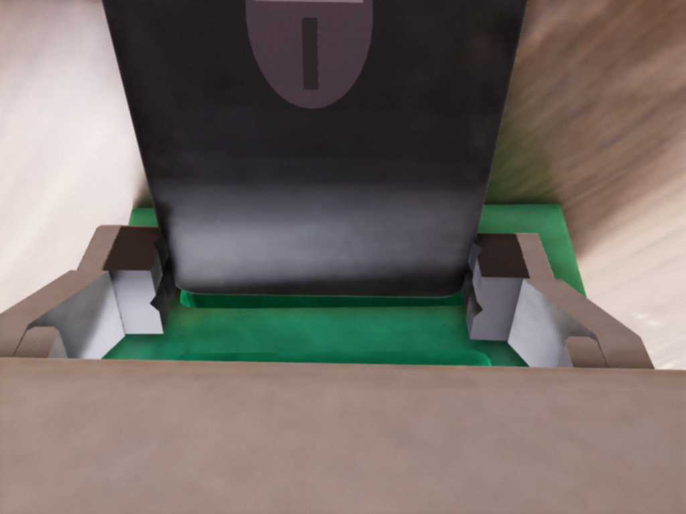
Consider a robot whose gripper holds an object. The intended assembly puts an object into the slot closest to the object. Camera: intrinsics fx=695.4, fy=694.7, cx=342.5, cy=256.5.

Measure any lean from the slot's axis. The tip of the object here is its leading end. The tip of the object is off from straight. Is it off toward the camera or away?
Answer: toward
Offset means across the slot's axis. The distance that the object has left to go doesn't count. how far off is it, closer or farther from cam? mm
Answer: closer, 4.1 mm
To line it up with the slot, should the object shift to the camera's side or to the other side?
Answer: the other side
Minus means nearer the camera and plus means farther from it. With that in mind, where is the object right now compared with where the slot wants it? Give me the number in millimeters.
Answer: -4.1 mm
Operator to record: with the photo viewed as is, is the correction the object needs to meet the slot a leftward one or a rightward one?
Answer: Rightward
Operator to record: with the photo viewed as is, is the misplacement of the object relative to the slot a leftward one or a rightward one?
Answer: Leftward
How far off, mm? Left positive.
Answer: 2.4 mm
